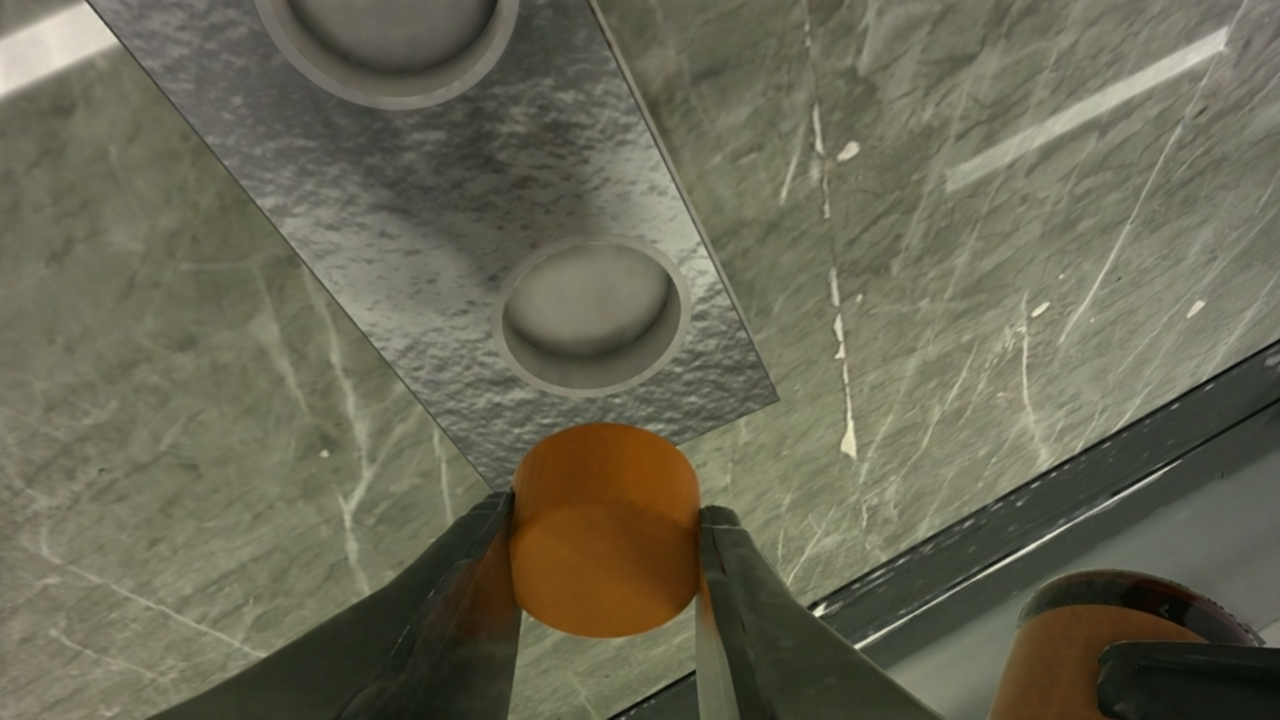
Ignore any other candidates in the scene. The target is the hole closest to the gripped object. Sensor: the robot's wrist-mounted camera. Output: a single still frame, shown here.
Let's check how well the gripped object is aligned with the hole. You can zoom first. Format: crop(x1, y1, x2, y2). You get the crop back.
crop(370, 150, 880, 660)
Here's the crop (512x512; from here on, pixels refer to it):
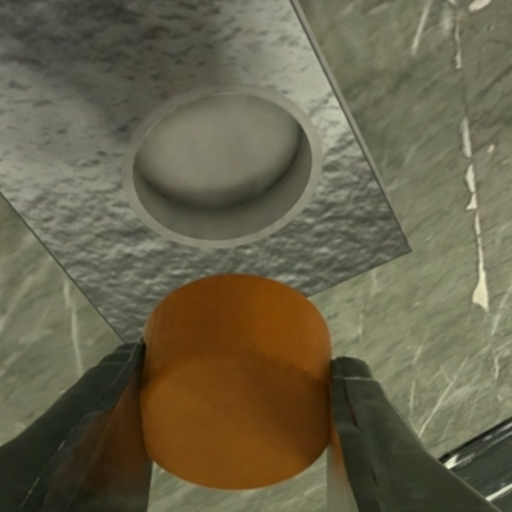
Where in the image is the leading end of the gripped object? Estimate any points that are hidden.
(236, 349)
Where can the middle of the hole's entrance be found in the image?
(223, 170)
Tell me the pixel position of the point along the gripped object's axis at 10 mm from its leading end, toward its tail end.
(235, 397)
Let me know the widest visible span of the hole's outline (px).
181 px
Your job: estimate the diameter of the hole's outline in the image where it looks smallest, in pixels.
146 px
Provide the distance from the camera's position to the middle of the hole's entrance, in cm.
16.8 cm
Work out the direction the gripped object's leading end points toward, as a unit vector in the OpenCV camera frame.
[-0.01, -0.56, 0.83]
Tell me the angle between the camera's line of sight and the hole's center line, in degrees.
36 degrees
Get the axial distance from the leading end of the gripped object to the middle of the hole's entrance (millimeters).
35.1 mm
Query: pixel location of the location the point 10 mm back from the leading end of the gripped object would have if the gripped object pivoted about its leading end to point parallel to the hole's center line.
(246, 400)
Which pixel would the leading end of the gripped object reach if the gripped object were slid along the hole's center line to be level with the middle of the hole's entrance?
(209, 206)
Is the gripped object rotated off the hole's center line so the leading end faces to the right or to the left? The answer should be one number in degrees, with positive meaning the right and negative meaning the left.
+8
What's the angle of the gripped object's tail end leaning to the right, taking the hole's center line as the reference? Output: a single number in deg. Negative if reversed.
-8
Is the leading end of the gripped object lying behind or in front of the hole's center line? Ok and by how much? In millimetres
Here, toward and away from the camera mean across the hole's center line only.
Behind, 7.0 mm
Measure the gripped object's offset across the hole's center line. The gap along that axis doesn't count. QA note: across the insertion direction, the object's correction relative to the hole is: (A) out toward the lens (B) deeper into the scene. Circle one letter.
A
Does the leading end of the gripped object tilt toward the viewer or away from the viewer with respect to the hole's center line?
Away
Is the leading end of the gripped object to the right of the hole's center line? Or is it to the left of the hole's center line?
Left
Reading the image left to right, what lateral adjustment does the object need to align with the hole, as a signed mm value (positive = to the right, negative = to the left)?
+3.6 mm
